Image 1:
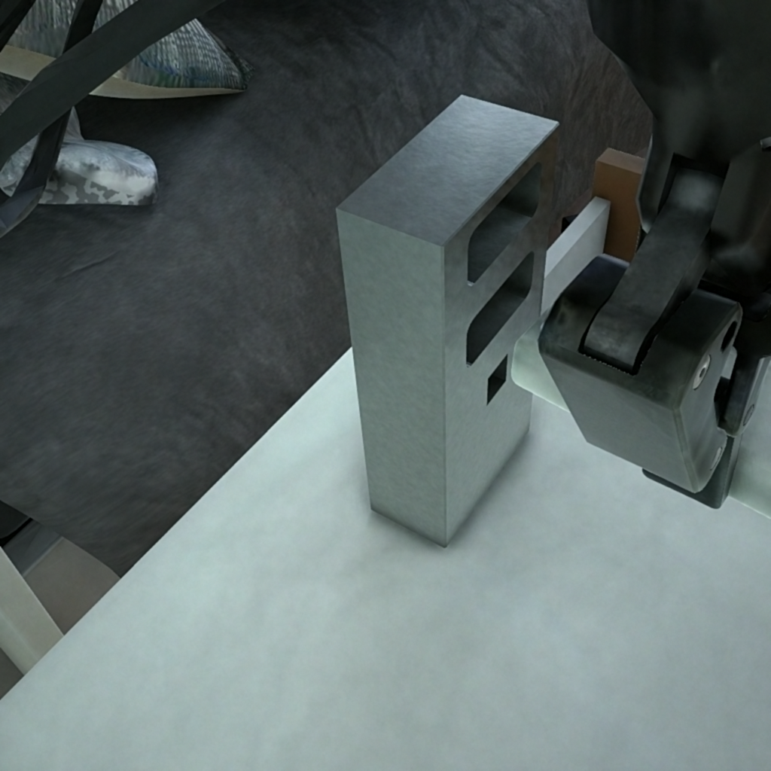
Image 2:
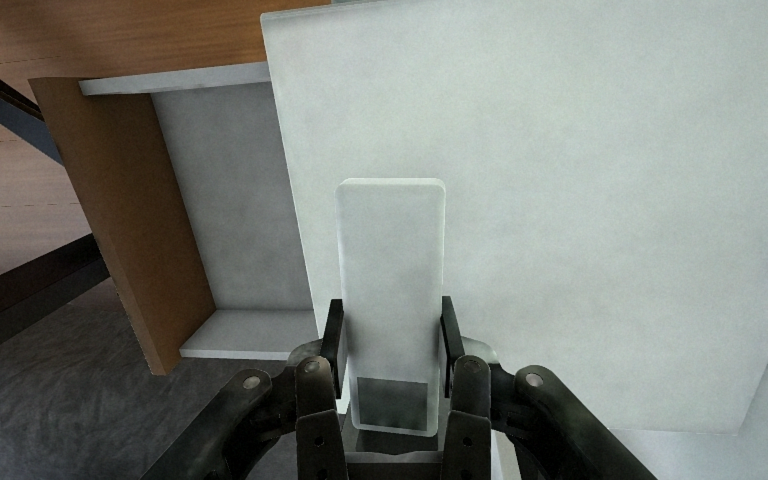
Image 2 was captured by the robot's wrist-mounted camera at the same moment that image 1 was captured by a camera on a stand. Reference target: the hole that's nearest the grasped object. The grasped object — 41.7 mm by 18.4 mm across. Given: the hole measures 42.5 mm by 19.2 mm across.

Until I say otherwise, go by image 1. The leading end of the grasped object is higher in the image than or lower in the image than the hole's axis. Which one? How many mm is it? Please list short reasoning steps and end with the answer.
Leading end at [545, 322], hole at [501, 307]
Gap along the axis ≈ 15.3 mm
Pushed straight in, it lands at [499, 305]
Its miss has a component of 1.9 px toward the top of the picture
Scale that way ≈ 3.29 px/mm
Offset = 1.9 / 3.29 = 0.6 mm
=> Higher, 0.6 mm
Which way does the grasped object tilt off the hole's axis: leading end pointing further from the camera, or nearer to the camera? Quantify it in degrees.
Further, 1°
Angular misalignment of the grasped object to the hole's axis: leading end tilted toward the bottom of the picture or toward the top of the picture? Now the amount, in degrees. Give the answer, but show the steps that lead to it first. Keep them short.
Leading end at [545, 322]
50 mm back along its center line: [702, 399]
If it were straight, that would be at [709, 385]
The difference has a component of 15.1 px toward the bottom of the picture
At about 3.66 px/mm, that's 15.1 / 3.66 = 4.1 mm
Its rear end leans asin(4.1 / 50) = 5° that way, so its leading end points toward the top of the picture
=> Up, 5°
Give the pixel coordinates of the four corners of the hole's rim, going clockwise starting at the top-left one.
[535, 245], [531, 291], [465, 372], [466, 326]
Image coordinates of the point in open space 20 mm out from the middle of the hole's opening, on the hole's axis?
[560, 330]
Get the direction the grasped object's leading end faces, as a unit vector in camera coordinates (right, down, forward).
[-0.79, -0.45, 0.42]
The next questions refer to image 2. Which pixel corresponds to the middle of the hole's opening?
[397, 439]
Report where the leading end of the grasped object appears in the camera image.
[395, 421]
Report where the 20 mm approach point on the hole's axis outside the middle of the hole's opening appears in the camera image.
[393, 411]
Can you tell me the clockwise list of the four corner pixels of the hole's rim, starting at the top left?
[361, 422], [438, 425], [438, 459], [353, 454]
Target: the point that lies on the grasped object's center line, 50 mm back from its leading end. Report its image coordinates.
[393, 337]
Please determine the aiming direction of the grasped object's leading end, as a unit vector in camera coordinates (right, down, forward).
[0.03, 0.93, 0.36]
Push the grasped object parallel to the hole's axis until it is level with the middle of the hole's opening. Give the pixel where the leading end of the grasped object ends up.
[398, 442]
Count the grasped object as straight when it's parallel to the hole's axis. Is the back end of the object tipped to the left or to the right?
right
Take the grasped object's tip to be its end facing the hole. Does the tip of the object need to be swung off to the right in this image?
Yes.
